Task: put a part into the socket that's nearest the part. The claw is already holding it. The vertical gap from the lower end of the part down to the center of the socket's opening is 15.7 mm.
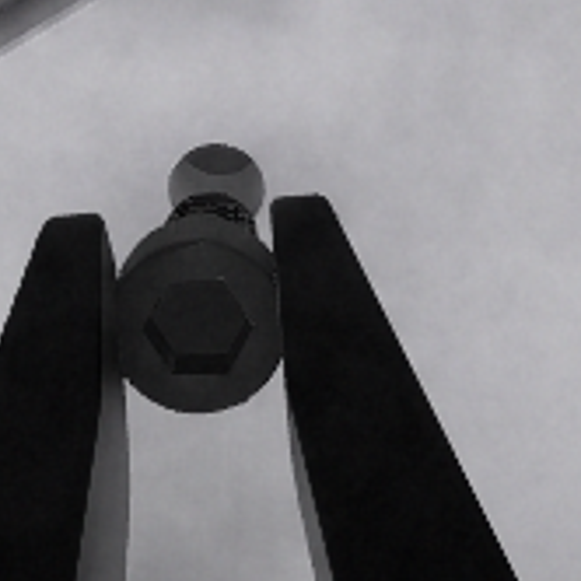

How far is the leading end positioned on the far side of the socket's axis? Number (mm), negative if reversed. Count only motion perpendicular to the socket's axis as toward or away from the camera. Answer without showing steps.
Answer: -2.2
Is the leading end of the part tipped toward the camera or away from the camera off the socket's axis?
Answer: away
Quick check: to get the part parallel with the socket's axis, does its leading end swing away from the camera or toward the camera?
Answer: toward
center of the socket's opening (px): (216, 189)
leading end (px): (210, 237)
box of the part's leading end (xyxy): [163, 191, 257, 283]
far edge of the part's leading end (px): (207, 284)
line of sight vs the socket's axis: 23°
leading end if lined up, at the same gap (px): (211, 261)
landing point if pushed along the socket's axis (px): (215, 167)
